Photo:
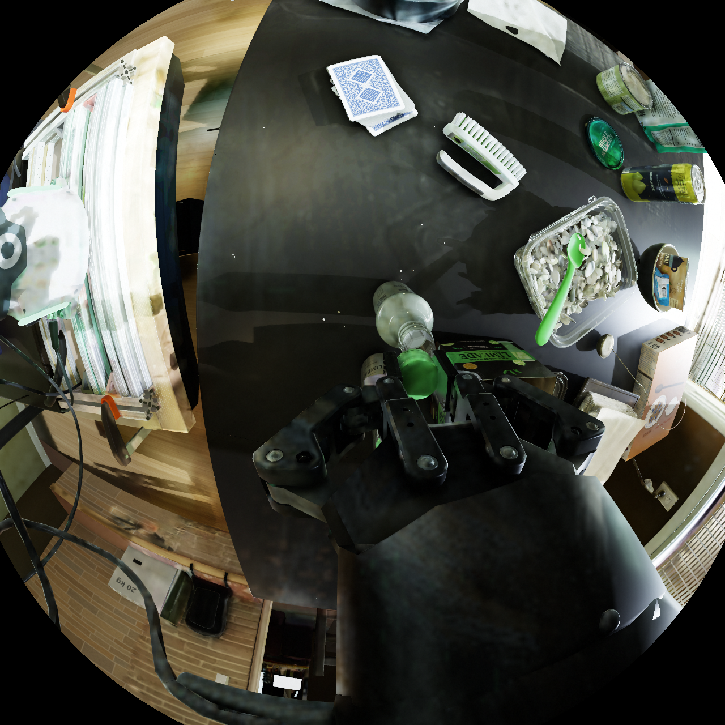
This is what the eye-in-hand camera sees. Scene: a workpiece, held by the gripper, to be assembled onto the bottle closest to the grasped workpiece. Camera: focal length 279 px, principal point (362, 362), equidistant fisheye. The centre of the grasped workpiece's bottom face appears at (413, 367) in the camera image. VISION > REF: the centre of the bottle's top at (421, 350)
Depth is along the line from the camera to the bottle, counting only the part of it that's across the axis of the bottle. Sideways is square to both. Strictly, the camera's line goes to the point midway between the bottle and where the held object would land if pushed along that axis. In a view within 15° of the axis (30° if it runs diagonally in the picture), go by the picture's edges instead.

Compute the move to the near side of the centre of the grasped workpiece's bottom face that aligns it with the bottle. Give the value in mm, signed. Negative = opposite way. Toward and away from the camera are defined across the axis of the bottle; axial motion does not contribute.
3
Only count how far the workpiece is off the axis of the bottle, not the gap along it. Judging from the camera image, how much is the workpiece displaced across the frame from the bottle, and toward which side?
9 mm toward the left
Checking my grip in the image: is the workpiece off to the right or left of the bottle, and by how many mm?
Left, 9 mm
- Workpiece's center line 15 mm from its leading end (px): (417, 379)
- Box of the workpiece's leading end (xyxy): [392, 348, 433, 385]
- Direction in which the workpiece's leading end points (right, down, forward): [-0.01, -0.41, 0.91]
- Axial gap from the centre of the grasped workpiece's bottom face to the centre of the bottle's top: 11 mm
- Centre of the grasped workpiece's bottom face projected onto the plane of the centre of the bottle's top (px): (410, 360)
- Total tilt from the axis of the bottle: 0°
